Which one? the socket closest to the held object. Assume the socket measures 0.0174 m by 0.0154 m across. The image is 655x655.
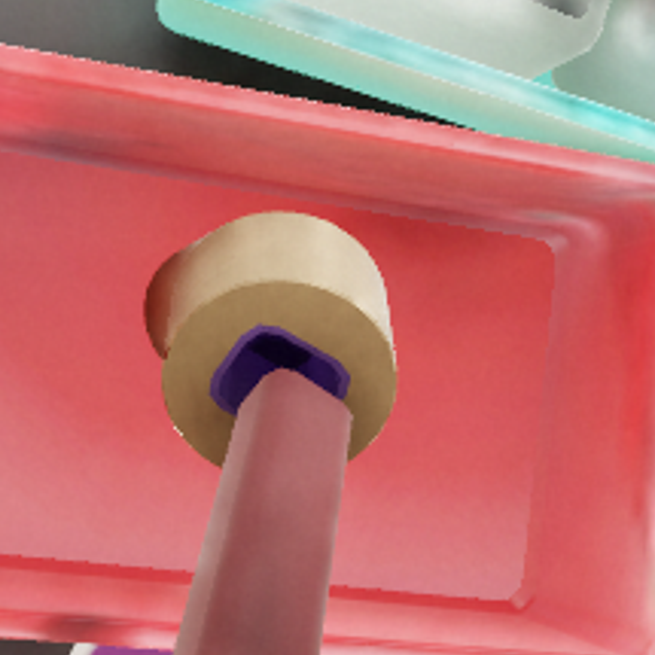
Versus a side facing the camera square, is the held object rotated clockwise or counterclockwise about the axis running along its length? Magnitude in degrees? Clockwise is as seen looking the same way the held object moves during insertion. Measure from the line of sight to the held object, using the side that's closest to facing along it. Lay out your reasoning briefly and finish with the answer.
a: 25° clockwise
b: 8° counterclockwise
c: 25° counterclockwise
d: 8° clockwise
Across its leading end, its midline runs from [252, 390] to [335, 445]
Square to the camera, that would run from [244, 407] to [344, 428]
So it's rolled about 25° clockwise
Answer: a
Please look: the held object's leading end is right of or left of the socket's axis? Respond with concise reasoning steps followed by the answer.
Leading end at [294, 417], socket at [279, 385]
Gap along the axis ≈ 2.8 mm
Pushed straight in, it lands at [293, 408]
Its miss has a component of 14.0 px right
Scale that way ≈ 6.19 px/mm
Offset = 14.0 / 6.19 = 2.3 mm
Answer: Right
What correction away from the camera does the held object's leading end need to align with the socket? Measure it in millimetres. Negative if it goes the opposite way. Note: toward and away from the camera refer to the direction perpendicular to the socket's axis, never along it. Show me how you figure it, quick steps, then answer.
Leading end at [294, 417], socket at [279, 385]
Gap along the axis ≈ 2.8 mm
Pushed straight in, it lands at [293, 408]
Its miss has a component of 23.9 px farther from the camera
Scale that way ≈ 5.32 px/mm
Offset = 23.9 / 5.32 = 4.5 mm
Answer: -4.5
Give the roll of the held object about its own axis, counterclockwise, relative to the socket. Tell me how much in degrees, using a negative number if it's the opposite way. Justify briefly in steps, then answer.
Across its leading end, its midline runs from [252, 390] to [335, 445]
Matched to the socket, that would run from [251, 391] to [336, 444]
So it's rolled about 2° clockwise
Answer: -2
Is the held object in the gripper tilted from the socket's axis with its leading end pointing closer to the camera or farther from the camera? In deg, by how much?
Farther, 1°
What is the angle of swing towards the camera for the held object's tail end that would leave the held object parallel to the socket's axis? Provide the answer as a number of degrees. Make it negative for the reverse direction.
-1
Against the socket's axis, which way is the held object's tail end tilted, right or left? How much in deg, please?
Left, 7°
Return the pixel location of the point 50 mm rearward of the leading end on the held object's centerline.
[253, 615]
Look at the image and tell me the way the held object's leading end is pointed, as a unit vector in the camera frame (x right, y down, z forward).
[0.09, -0.45, 0.89]
